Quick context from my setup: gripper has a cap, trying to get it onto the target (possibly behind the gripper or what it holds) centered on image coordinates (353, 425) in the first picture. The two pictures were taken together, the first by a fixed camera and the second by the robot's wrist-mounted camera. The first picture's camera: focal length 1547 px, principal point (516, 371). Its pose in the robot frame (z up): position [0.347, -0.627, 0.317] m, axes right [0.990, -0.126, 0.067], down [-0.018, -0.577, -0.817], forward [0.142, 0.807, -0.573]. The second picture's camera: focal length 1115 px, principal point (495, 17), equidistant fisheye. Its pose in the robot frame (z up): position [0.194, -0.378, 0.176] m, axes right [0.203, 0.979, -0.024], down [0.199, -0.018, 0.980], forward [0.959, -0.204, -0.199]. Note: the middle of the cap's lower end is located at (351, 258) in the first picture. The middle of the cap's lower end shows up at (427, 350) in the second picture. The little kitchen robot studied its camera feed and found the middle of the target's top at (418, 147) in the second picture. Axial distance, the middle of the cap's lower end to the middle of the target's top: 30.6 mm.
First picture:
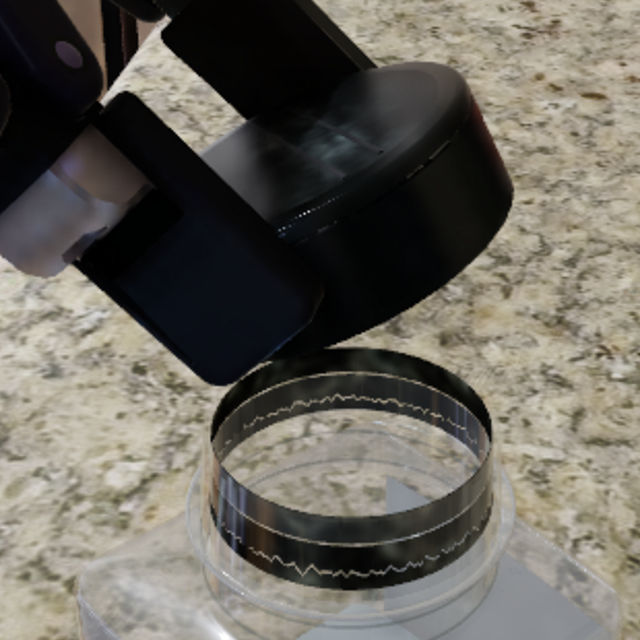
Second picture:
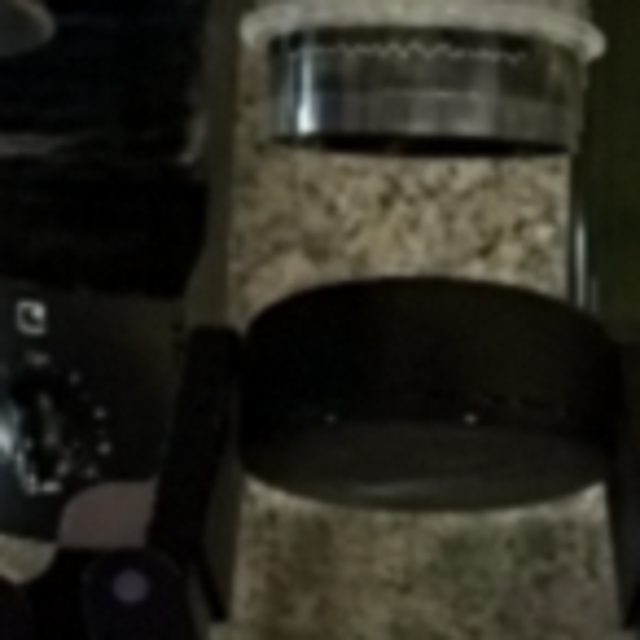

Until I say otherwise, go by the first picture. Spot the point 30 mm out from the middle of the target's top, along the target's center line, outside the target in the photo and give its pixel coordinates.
(354, 269)

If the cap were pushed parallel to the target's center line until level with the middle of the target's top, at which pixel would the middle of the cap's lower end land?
(350, 417)

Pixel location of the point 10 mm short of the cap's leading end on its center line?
(322, 203)

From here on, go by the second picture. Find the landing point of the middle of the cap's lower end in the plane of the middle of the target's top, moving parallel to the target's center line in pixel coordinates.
(432, 147)

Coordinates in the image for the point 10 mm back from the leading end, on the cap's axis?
(426, 413)

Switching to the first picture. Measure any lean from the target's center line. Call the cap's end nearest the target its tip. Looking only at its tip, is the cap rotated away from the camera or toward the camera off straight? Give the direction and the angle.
Toward the camera, 7°

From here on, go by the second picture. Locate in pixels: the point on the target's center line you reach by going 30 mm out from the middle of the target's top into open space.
(413, 345)

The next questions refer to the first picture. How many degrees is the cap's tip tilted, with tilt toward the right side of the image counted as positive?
26°

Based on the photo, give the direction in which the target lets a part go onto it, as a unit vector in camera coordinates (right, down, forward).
[-0.07, 0.82, 0.57]

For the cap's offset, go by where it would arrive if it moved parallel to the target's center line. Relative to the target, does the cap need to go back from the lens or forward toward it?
Forward toward the lens, 2.3 mm.

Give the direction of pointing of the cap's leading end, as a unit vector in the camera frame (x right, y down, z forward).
[0.39, 0.79, 0.47]
